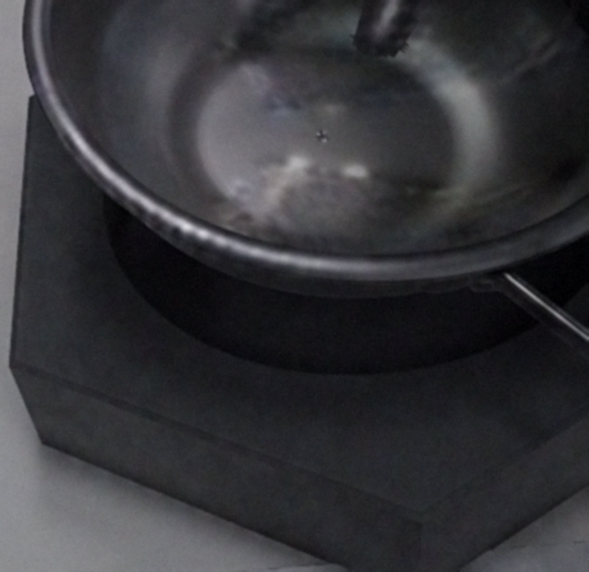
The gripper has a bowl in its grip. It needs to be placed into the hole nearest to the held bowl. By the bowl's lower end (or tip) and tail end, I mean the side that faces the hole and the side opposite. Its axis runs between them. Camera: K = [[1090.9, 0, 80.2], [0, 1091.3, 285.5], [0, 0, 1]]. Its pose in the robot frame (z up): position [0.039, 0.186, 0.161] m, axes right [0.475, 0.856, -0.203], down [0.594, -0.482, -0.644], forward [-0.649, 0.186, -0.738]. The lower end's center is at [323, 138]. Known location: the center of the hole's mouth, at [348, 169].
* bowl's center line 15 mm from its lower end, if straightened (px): [319, 70]
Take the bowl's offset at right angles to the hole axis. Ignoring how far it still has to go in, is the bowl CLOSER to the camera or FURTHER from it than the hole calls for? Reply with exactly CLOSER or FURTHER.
FURTHER
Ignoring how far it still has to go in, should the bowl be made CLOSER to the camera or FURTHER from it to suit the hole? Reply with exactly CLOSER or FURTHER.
CLOSER
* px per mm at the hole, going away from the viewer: 4.0
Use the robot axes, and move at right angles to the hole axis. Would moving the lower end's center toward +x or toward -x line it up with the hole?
+x
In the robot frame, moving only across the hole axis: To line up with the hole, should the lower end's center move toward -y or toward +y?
+y
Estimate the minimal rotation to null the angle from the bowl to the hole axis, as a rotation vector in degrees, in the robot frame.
[4, -10, 0]
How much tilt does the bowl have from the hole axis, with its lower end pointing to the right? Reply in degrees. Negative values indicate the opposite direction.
-9
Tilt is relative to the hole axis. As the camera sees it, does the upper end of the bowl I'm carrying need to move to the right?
No
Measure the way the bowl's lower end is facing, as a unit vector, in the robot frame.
[-0.17, -0.06, -0.98]
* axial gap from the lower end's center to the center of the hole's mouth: 4.7 mm
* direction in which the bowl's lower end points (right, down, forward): [0.06, 0.56, 0.83]
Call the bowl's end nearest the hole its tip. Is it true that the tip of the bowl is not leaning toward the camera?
Yes
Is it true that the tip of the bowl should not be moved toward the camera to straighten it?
No
